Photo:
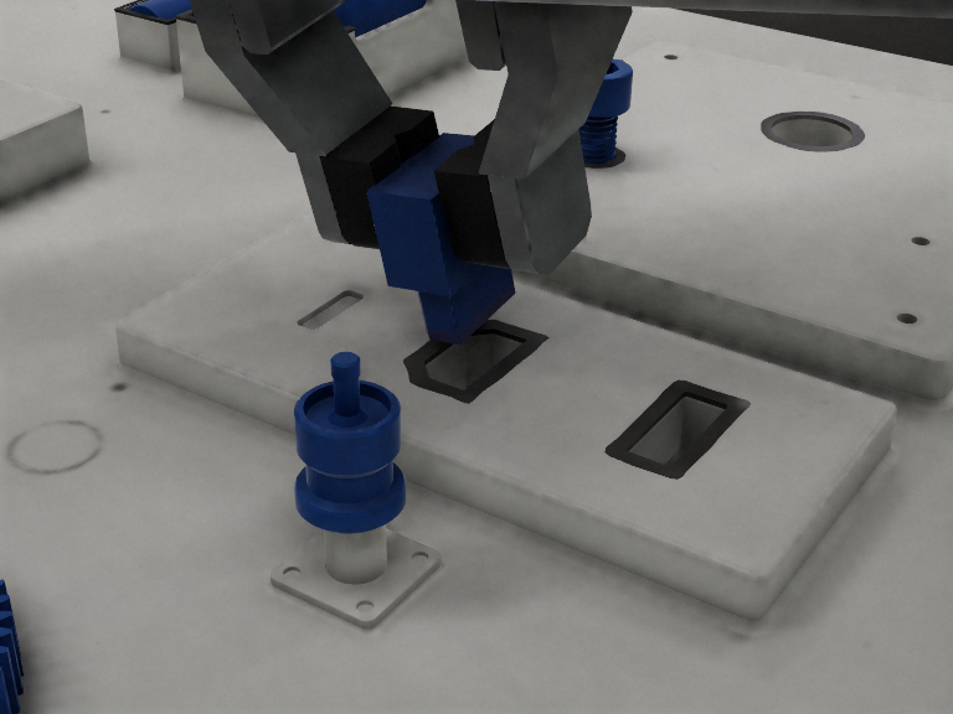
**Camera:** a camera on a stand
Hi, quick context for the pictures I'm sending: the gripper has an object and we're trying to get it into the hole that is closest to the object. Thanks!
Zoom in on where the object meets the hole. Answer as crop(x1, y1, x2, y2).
crop(240, 60, 590, 410)
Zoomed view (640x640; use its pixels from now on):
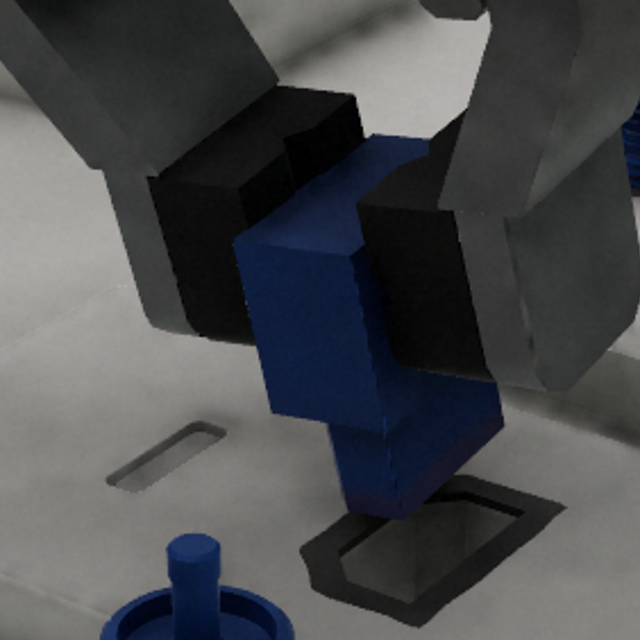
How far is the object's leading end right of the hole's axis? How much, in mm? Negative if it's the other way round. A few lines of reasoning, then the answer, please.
Leading end at (418, 466), hole at (421, 539)
Gap along the axis ≈ 3.8 mm
Pushed straight in, it lands at (418, 503)
Its miss has a component of 3.9 px left
Scale that way ≈ 11.37 px/mm
Offset = 3.9 / 11.37 = 0.3 mm
=> -0.3
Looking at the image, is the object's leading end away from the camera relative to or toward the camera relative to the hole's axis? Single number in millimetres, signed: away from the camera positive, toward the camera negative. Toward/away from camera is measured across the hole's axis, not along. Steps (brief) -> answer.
Leading end at (418, 466), hole at (421, 539)
Gap along the axis ≈ 3.8 mm
Pushed straight in, it lands at (418, 503)
Its miss has a component of 36.1 px away from the camera
Scale that way ≈ 5.82 px/mm
Offset = 36.1 / 5.82 = 6.2 mm
=> 6.2
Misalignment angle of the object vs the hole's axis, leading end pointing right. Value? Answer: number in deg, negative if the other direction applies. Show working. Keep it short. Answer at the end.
Leading end at (418, 466)
20 mm back along its center line: (376, 264)
If it were straight, that would be at (420, 261)
The difference has a component of 43.6 px left
At about 11.85 px/mm, that's 43.6 / 11.85 = 3.7 mm
Its tail end leans asin(3.7 / 20) = 11° that way, so its leading end points right
=> 11
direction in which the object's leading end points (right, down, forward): [0.17, 0.84, 0.51]
